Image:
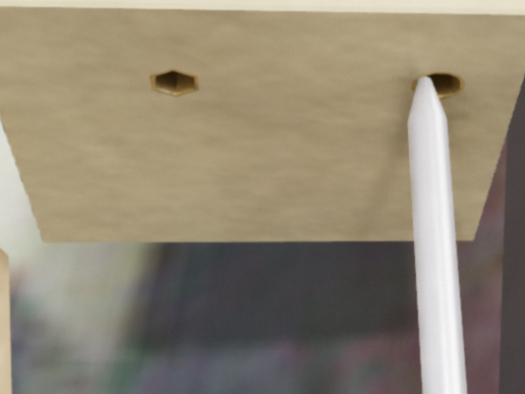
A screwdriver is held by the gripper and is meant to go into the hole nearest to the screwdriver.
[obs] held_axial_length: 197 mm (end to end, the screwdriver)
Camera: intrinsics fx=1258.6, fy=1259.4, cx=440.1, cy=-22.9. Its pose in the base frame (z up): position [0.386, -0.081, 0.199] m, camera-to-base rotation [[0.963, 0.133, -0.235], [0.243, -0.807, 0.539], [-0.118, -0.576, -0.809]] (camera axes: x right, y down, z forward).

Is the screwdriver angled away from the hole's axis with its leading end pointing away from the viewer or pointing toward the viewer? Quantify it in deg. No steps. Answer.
4° toward

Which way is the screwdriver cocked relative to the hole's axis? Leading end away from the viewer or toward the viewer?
Toward

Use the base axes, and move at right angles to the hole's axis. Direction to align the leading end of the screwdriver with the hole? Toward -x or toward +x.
+x

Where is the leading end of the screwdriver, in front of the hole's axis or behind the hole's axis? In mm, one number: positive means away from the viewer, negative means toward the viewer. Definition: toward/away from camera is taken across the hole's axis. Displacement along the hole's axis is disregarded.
-3.2

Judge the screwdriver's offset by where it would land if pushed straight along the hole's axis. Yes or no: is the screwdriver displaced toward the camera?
Yes

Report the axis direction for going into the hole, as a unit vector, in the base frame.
[-0.30, 0.95, 0.00]

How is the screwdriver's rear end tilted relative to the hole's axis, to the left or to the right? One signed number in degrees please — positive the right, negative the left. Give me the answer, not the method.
0

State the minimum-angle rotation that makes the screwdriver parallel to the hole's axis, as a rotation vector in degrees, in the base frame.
[-4, -1, 0]

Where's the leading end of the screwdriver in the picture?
(424, 79)

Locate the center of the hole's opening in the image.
(438, 85)

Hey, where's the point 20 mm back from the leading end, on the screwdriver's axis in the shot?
(433, 222)

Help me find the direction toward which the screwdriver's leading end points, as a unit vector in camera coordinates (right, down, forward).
[-0.06, -0.85, 0.53]

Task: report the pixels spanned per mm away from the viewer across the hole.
3.8

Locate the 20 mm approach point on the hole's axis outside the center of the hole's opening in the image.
(446, 221)

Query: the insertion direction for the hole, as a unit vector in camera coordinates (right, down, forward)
[-0.05, -0.81, 0.58]

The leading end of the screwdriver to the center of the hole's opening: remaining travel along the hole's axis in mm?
0.9 mm

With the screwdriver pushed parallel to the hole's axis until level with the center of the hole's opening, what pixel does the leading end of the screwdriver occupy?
(424, 74)

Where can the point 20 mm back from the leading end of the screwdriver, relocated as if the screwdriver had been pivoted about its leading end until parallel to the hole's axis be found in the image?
(432, 218)
